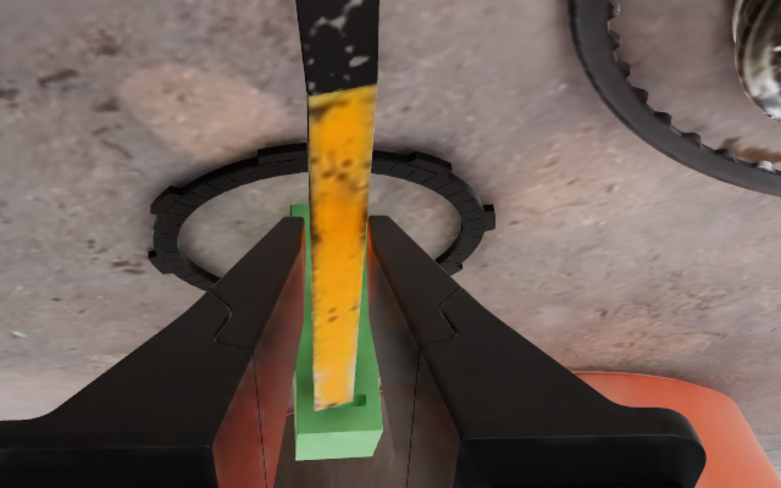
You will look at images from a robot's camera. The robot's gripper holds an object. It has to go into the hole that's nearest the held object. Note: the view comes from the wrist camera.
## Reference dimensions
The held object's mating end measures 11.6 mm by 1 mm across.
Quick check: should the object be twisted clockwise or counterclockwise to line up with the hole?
clockwise

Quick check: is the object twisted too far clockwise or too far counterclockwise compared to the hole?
counterclockwise

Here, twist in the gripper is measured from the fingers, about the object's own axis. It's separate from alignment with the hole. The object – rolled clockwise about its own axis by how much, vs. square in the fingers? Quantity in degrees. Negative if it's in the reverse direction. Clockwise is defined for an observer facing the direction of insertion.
-15

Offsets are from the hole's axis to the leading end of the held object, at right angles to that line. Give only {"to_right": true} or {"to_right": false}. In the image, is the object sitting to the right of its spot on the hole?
{"to_right": false}

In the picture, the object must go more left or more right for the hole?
More right

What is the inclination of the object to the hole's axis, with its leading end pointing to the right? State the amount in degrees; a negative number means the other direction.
4

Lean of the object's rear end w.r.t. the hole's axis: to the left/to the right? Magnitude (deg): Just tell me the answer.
4° left

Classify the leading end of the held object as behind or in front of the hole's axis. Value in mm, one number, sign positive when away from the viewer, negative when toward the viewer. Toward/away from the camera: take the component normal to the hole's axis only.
-4

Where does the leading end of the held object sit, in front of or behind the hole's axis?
in front

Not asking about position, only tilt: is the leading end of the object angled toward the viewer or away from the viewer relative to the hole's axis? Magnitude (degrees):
4° toward

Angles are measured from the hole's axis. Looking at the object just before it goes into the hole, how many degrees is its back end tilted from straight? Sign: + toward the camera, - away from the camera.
-4°

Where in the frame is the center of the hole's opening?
(342, 401)

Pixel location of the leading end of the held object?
(333, 405)

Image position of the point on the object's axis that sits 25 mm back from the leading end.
(333, 371)

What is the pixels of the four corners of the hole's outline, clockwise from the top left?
(318, 396), (365, 394), (366, 405), (319, 407)

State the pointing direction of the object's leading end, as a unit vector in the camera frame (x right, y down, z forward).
[-0.06, 0.52, 0.85]

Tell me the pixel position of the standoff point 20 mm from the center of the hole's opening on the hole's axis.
(347, 380)

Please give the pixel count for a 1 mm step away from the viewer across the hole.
3.3

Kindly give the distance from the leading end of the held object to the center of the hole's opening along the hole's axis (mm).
6

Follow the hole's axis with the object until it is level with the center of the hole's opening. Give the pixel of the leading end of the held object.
(332, 410)

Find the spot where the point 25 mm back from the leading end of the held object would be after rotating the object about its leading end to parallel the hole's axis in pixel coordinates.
(338, 378)
